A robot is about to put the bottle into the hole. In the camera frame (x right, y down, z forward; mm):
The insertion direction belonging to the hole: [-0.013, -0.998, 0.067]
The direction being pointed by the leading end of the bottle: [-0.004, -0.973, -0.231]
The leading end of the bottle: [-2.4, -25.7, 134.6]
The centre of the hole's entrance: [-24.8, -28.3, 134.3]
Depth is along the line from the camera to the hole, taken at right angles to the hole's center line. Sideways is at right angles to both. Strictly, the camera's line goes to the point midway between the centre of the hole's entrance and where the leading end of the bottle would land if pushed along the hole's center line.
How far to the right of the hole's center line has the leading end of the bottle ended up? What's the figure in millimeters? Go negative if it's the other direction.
22
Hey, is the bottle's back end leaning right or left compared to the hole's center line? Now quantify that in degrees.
Right, 1°
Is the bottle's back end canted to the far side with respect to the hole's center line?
Yes
